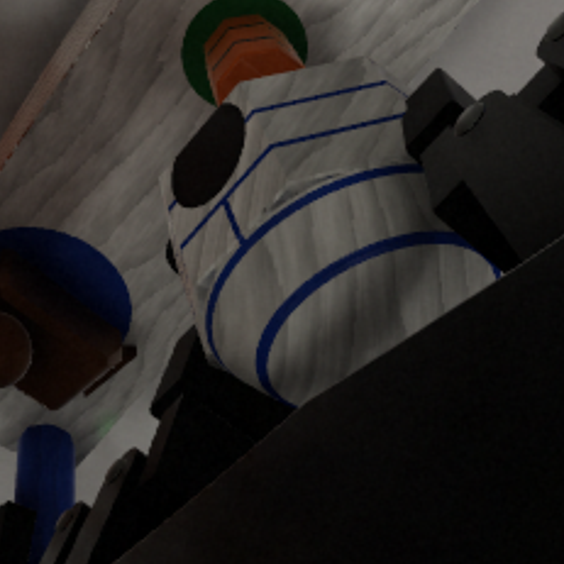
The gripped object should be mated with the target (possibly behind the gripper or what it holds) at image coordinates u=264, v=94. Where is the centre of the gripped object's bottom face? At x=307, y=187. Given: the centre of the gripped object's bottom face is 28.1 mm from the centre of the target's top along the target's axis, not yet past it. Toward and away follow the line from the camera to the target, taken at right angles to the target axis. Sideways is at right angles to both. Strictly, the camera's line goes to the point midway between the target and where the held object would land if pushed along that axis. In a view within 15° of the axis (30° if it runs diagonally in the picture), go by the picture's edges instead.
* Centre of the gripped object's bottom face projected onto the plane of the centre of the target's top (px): x=270, y=107
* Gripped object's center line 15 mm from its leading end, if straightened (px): x=335, y=248
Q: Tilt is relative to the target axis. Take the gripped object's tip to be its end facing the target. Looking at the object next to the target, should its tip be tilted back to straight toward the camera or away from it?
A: Its tip should be tilted back away from the camera.
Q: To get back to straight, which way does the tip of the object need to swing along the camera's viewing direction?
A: Away from the camera
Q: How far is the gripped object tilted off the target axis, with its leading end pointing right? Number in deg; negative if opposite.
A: -1.9
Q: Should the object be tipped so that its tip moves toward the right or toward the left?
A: Its tip should move toward the right.
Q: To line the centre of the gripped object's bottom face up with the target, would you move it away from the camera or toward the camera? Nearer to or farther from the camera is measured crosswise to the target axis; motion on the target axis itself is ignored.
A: Toward
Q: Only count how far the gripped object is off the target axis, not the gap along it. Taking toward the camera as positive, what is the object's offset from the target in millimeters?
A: -2.6 mm
